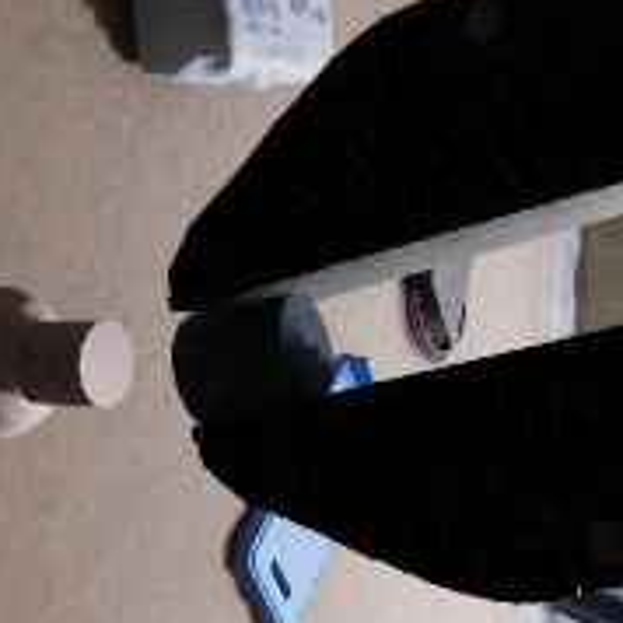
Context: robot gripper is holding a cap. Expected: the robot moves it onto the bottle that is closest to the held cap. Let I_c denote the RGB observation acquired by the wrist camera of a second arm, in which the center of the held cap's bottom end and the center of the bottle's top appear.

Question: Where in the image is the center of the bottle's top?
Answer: x=107, y=363
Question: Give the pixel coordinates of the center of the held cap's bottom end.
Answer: x=203, y=372
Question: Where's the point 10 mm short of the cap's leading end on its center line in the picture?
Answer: x=271, y=355
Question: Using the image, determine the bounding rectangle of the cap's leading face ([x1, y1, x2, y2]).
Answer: [167, 313, 235, 432]
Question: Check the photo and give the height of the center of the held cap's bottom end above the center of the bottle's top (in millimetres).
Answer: 16.2
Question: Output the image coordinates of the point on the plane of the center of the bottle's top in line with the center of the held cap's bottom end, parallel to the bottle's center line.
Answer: x=99, y=370
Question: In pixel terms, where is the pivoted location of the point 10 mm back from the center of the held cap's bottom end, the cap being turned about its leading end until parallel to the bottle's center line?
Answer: x=272, y=373
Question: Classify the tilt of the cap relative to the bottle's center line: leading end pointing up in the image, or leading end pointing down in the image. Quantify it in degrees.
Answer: 13 degrees down
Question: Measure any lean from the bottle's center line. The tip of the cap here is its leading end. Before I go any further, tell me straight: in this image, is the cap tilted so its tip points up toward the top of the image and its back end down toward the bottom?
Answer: No
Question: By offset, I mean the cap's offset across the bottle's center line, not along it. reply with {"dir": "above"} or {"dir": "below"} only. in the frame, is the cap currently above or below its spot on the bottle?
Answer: {"dir": "below"}
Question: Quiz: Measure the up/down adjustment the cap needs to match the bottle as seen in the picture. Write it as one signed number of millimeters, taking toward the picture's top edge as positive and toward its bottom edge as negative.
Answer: +1.0 mm
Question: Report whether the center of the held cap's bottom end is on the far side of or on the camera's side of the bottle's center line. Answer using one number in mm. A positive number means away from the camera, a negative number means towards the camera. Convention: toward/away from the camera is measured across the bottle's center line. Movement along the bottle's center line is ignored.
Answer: -1.7
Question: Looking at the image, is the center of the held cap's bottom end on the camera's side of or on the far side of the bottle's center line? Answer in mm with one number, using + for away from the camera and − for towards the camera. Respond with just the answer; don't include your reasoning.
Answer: -1.7
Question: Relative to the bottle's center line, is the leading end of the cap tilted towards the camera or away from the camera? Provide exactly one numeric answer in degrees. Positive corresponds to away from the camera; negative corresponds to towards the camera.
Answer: -1
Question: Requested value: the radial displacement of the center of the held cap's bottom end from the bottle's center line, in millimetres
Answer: 2.0
